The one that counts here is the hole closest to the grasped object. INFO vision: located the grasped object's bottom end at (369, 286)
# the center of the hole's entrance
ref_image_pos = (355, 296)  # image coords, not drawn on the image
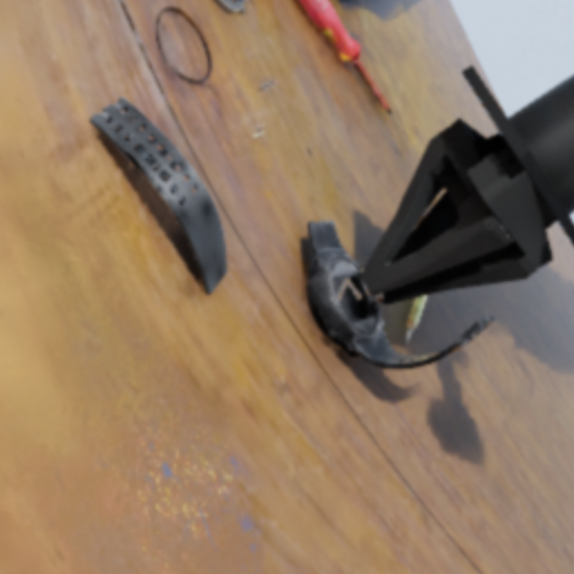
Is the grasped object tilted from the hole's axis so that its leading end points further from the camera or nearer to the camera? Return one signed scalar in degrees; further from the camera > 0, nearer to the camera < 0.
-7.5
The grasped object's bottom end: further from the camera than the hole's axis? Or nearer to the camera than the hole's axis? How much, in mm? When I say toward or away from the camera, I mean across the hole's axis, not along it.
Can't tell exactly from this view: probably between 1 mm nearer and 10 mm further. A closer look or another angle would help.
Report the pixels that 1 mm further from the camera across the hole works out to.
0.9
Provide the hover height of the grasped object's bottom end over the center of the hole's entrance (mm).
7 mm
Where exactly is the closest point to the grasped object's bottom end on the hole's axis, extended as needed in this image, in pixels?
(366, 290)
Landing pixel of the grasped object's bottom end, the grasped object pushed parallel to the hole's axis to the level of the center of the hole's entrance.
(358, 293)
